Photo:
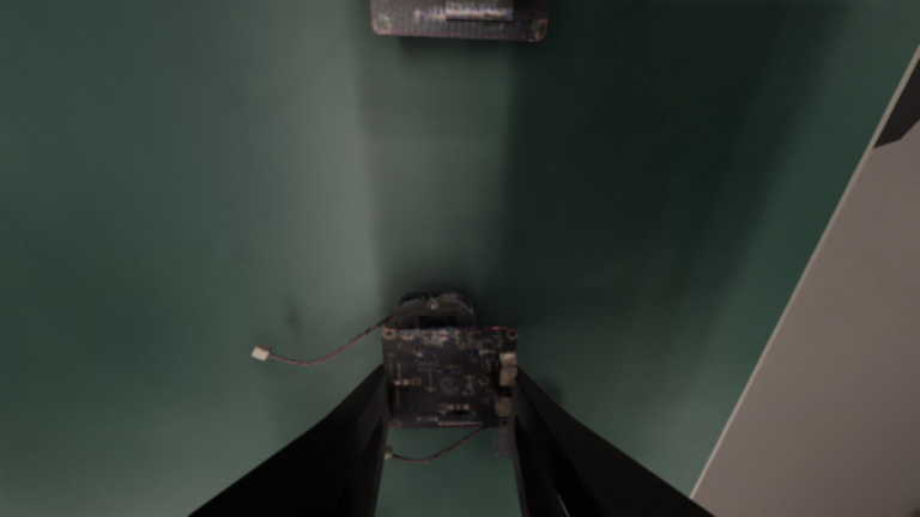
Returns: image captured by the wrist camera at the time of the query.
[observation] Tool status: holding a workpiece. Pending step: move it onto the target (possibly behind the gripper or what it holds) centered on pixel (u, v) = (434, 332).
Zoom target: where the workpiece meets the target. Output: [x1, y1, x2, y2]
[330, 200, 560, 430]
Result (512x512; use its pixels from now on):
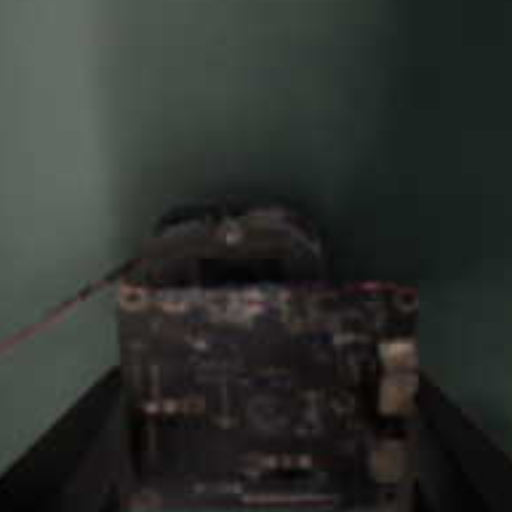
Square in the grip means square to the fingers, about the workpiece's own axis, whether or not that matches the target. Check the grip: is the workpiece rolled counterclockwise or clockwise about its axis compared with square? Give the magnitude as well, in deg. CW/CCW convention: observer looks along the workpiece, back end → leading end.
clockwise, 1 degree
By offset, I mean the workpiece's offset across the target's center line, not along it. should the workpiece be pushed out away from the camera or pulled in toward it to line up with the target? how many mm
pulled in toward the camera, 8.1 mm
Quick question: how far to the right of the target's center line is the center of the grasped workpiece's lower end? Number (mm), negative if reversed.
5.2
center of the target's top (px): (233, 295)
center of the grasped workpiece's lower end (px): (266, 396)
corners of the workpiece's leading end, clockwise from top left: (117, 278), (418, 280), (392, 496), (133, 498)
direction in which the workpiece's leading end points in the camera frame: [-0.04, -0.39, 0.92]
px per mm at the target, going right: 6.9
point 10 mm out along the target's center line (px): (229, 342)
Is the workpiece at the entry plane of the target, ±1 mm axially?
no
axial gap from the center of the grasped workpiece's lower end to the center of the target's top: 11.2 mm
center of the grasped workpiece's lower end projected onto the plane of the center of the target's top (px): (266, 341)
